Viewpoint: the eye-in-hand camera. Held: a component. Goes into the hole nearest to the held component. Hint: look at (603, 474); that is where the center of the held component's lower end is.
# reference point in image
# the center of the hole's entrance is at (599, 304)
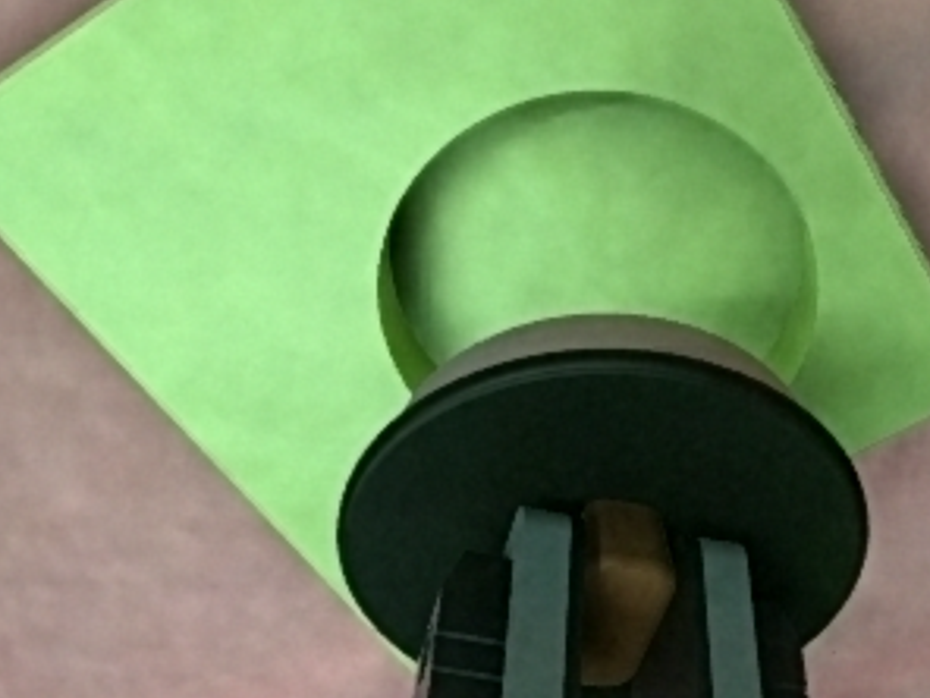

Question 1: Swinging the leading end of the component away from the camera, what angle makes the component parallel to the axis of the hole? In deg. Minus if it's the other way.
+12
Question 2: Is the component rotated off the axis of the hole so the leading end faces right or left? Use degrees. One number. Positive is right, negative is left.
0
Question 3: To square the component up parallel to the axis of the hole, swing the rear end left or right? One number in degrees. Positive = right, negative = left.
0
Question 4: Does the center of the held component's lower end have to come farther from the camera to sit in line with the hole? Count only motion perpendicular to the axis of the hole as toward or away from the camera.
no
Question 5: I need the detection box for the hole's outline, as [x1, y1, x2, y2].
[377, 90, 817, 485]
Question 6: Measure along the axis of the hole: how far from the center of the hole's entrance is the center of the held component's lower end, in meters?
0.0351 m
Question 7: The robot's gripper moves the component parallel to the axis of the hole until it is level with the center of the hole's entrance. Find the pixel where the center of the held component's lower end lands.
(600, 335)
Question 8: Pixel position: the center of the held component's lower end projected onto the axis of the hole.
(602, 440)
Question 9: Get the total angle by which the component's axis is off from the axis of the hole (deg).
12°
